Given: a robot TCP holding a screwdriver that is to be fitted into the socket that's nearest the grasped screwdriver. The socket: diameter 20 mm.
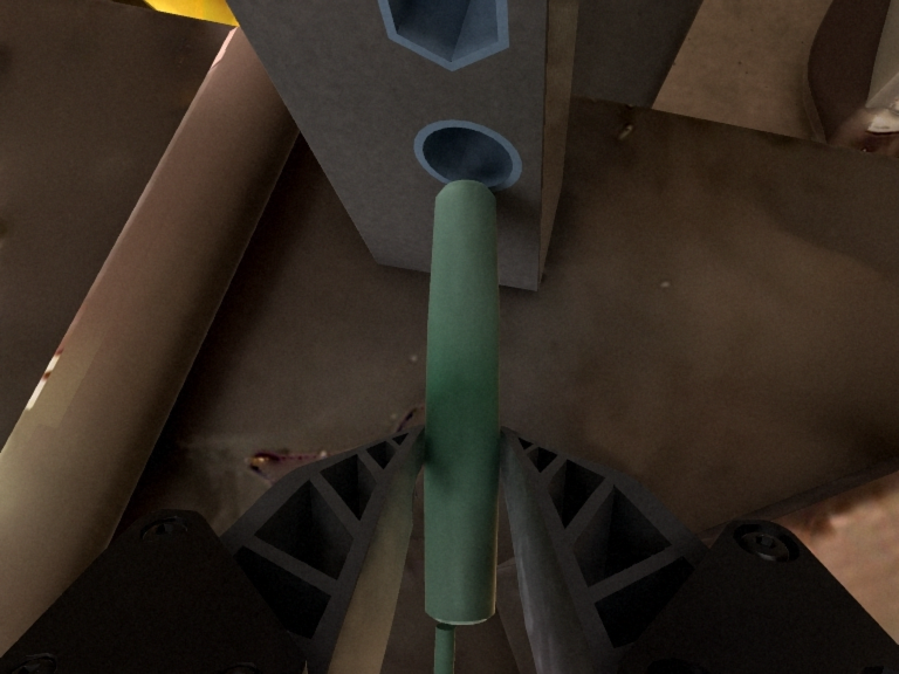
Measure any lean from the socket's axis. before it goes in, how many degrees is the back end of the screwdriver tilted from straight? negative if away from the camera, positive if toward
-5°
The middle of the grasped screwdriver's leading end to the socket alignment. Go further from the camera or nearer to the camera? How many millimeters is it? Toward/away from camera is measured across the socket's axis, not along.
nearer, 9 mm
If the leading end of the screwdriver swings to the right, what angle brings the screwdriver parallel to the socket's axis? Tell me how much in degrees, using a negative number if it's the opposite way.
14
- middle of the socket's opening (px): [467, 159]
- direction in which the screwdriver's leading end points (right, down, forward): [0.02, -0.98, 0.18]
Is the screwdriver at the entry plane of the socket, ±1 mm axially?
yes
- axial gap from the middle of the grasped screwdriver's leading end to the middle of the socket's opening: 1 mm
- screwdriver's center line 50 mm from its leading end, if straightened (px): [408, 391]
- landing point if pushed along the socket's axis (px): [466, 183]
